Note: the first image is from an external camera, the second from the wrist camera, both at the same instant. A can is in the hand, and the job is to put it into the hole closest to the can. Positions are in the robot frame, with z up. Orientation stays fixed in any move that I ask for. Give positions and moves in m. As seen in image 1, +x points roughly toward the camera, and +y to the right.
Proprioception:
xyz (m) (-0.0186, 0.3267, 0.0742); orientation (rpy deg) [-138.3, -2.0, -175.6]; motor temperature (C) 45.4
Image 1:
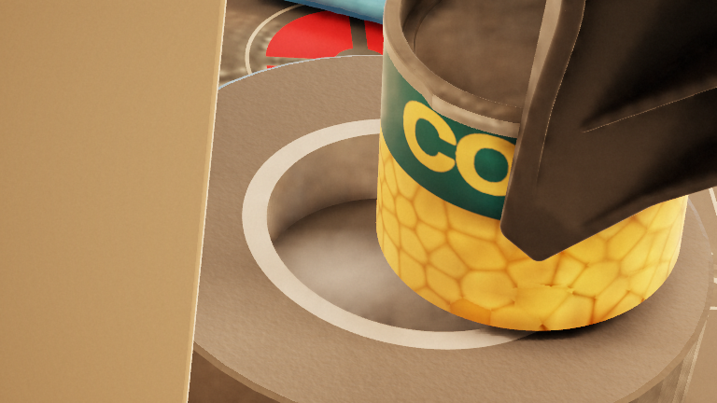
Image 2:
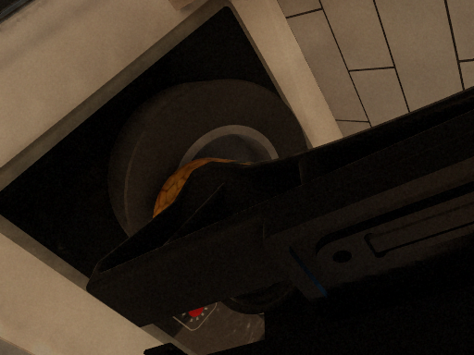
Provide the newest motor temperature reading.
45.4 C
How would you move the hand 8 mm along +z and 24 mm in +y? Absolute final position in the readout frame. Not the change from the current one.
(-0.0186, 0.3507, 0.0822)
